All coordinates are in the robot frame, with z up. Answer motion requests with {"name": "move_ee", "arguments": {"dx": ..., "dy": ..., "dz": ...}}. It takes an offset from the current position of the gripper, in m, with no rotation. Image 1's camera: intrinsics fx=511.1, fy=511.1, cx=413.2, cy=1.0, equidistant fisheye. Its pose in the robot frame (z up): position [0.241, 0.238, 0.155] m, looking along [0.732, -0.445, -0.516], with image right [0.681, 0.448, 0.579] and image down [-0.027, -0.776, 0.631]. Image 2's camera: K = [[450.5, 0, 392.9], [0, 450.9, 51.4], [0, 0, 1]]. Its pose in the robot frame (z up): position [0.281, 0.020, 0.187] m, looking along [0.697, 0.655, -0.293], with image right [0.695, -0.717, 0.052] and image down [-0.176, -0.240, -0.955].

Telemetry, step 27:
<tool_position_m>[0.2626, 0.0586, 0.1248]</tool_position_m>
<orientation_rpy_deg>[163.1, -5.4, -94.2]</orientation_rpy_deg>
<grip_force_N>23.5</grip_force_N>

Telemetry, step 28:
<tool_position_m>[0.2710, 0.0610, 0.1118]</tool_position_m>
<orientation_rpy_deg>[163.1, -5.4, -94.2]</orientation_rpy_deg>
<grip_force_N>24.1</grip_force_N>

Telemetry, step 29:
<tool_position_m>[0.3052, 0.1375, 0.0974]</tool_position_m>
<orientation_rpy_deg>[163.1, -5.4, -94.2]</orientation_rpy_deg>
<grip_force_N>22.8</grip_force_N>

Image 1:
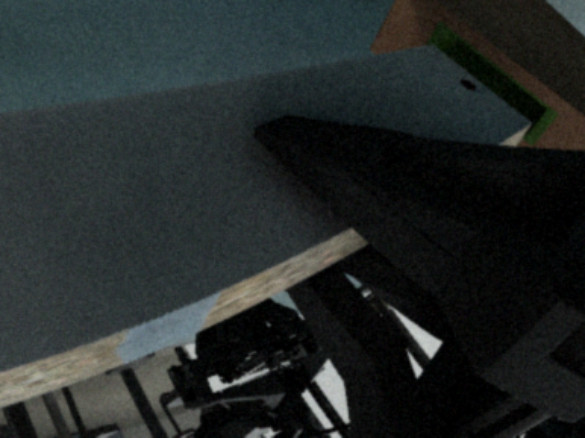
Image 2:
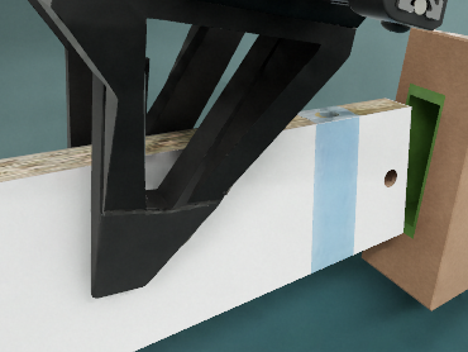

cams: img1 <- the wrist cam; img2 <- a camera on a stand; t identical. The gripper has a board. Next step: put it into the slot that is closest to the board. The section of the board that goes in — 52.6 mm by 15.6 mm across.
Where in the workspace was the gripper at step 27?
[0.2626, 0.0586, 0.1248]

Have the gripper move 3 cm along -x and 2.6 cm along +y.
{"name": "move_ee", "arguments": {"dx": -0.0300, "dy": 0.0260, "dz": 0.0000}}

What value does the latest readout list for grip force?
22.8 N
